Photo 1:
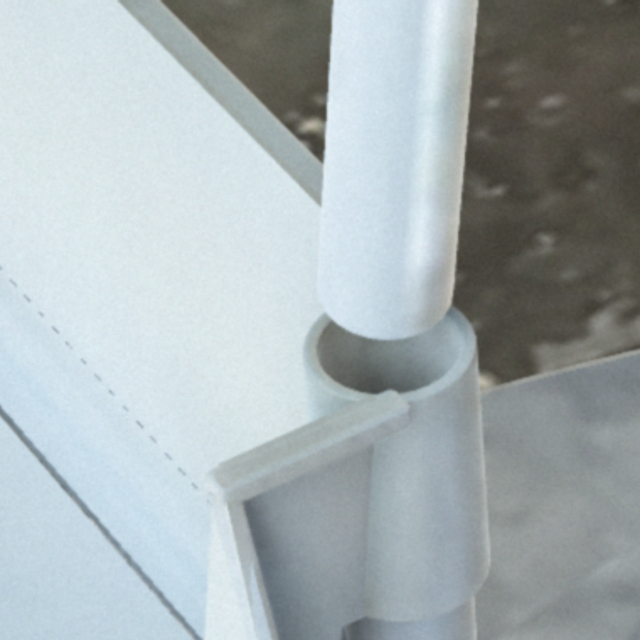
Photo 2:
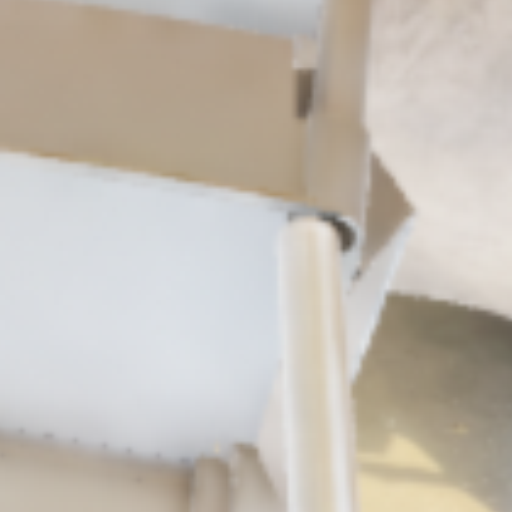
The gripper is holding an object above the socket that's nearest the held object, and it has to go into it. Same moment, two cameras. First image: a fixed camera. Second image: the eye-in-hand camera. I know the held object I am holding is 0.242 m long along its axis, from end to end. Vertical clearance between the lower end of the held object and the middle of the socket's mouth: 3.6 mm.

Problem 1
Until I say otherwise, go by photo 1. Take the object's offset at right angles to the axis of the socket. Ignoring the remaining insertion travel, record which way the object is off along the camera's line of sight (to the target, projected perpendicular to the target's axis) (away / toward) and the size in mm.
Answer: Away, 4.6 mm

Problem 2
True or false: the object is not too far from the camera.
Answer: False

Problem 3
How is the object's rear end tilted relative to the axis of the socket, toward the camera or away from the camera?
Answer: Toward

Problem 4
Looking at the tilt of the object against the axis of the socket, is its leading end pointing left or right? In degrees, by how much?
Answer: Left, 6°

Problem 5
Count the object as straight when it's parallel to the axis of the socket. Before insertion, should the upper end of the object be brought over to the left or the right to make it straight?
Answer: left
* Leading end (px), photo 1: [384, 291]
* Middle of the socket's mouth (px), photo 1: [389, 345]
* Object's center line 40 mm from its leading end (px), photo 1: [404, 15]
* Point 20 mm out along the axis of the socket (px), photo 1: [377, 198]
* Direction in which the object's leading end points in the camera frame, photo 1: [-0.01, 0.66, 0.75]
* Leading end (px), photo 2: [307, 238]
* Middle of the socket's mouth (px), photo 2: [324, 235]
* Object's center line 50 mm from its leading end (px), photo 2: [319, 423]
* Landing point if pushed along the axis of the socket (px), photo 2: [308, 226]
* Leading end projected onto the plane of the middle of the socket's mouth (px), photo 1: [386, 317]
